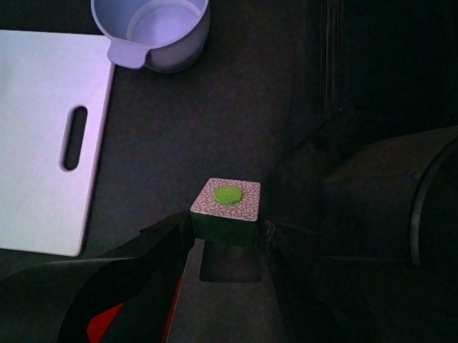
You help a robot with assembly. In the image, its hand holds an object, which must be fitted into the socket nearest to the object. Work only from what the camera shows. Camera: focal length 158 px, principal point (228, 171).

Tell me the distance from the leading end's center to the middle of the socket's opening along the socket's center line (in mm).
28.8
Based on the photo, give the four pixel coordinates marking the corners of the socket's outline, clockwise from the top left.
(206, 229), (254, 229), (263, 282), (197, 282)
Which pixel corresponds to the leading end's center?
(229, 220)
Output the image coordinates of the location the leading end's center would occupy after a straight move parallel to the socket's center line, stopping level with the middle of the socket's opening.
(230, 247)
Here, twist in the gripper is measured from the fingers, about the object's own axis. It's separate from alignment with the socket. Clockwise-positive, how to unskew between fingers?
-12°
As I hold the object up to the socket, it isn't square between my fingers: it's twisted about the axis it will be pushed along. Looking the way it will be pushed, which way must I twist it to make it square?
Counterclockwise
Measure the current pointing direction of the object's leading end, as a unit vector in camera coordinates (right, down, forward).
[0.01, 0.89, 0.47]
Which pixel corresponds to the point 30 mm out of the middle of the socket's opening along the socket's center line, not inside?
(230, 222)
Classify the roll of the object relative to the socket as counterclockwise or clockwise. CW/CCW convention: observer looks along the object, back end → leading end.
Clockwise
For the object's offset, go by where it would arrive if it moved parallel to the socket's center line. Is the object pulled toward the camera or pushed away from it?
pushed
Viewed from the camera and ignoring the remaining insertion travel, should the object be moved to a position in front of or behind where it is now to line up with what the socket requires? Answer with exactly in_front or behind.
in_front
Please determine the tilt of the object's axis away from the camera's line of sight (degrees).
45
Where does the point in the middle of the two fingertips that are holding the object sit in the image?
(227, 215)
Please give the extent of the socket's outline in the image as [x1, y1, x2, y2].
[197, 229, 263, 282]
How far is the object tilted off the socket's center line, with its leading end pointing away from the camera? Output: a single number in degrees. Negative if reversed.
-1
